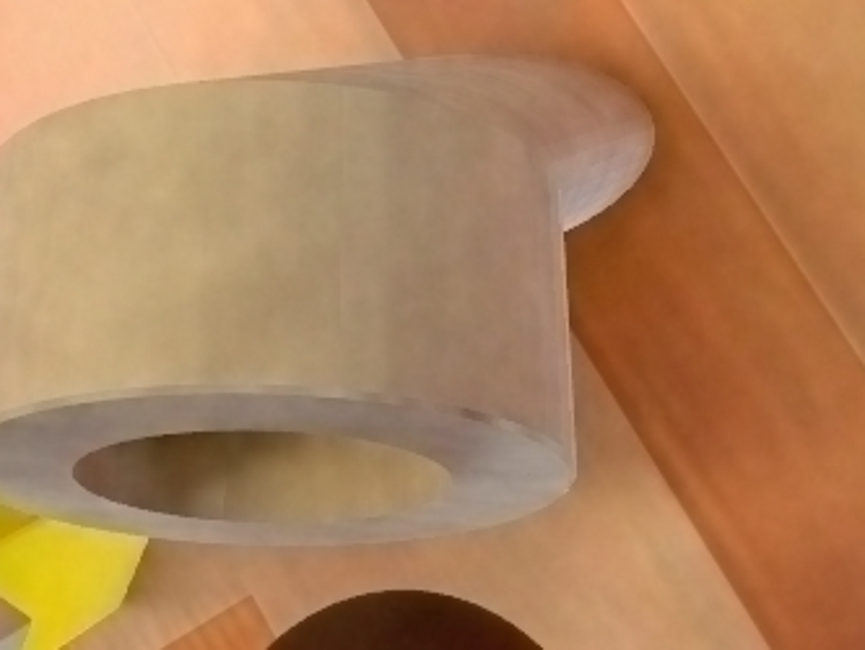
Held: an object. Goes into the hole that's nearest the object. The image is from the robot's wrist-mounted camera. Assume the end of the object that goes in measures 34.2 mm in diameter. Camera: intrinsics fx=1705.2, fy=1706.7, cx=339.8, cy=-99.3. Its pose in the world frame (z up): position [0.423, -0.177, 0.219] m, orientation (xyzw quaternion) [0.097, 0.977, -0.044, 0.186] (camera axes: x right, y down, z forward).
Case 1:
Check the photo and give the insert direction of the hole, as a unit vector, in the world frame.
[0.00, -0.89, -0.45]
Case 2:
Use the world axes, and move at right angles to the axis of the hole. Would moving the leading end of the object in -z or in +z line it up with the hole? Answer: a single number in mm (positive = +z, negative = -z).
1.4
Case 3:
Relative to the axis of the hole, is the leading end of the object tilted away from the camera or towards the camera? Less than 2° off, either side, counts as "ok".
ok
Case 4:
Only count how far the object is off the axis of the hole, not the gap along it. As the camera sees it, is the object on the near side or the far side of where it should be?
the near side
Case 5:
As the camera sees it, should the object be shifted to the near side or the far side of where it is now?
the far side
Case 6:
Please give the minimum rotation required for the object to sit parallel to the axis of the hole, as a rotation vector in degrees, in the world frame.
[-3, -2, 3]
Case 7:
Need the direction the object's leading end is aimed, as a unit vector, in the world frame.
[-0.07, -0.87, -0.49]
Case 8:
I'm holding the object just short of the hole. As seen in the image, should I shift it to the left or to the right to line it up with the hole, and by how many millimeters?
To the left, 15.1 mm
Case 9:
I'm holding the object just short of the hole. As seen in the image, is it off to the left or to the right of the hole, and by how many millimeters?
To the right, 15.1 mm
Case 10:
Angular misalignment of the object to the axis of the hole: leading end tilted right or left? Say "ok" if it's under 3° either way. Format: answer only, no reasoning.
right
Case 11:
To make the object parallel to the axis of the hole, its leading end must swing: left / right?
left
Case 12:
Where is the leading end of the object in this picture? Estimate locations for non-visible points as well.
(421, 594)
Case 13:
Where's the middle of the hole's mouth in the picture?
(262, 481)
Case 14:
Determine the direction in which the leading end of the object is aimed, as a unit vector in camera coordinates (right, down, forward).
[0.10, -0.84, 0.54]
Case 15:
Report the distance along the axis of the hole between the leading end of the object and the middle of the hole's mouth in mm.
11.0 mm
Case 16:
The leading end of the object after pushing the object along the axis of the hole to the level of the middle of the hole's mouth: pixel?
(420, 470)
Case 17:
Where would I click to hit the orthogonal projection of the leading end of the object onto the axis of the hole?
(257, 601)
